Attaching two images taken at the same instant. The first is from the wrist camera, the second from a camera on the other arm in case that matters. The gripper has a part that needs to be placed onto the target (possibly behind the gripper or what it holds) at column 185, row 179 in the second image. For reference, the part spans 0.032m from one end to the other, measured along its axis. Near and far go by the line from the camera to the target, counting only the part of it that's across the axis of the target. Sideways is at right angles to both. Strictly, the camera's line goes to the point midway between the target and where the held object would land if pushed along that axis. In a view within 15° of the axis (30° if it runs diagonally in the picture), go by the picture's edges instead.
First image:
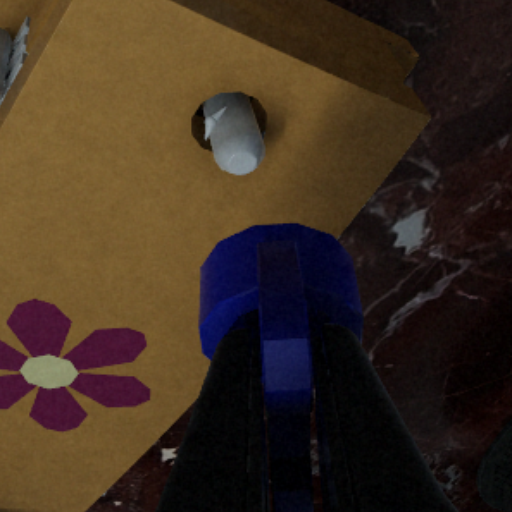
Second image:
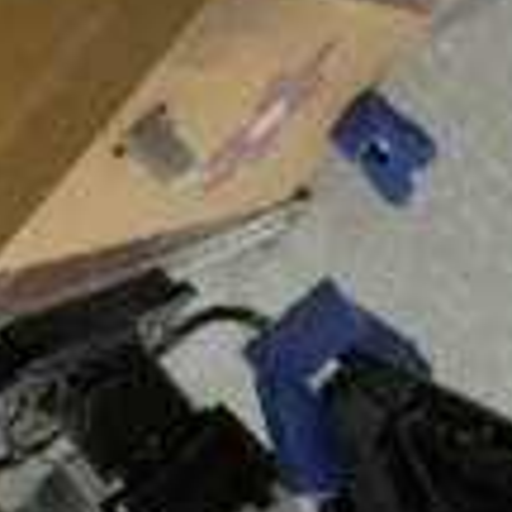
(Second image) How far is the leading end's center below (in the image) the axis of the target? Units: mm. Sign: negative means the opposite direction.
3.2

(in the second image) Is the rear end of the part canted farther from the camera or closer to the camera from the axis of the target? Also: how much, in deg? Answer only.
7° farther

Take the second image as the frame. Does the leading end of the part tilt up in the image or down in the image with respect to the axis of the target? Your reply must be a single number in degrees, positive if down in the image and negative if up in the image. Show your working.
Leading end at (283, 312)
10 mm back along its center line: (314, 355)
If it were straight, that would be at (317, 351)
The difference has a component of 5.0 px down in the image
At about 5.61 px/mm, that's 5.0 / 5.61 = 0.9 mm
Its rear end leans asin(0.9 / 10) = 5° that way, so its leading end points up in the image
Final answer: -5

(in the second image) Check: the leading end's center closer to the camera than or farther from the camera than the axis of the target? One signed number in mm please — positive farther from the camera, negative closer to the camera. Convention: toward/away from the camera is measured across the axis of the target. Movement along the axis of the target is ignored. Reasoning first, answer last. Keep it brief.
The second image: leading end at (283, 312), target at (185, 179)
The first image: leading end at (277, 274), target at (242, 163)
Let g be the gap along the axis, d the offset away from the second image's camera, and s the offset downward in the second image
s ≈ 3.2 mm
In the second image it looks 30.9 mm out along the axis: 0.97 g + 0.22 d = 30.9
In the first image it looks 0.2 mm across the axis (right is positive): -0.88 d - 0.48 s = 0.2
Solving: g = 32.3 mm, d = -2.0 mm
Final answer: -2.0
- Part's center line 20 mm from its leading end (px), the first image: (285, 384)
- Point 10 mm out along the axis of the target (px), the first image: (253, 198)
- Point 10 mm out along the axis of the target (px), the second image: (219, 216)
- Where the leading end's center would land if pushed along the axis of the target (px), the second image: (172, 190)
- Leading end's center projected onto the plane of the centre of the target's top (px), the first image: (239, 146)

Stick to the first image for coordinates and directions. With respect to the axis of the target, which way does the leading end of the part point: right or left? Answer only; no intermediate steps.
Right
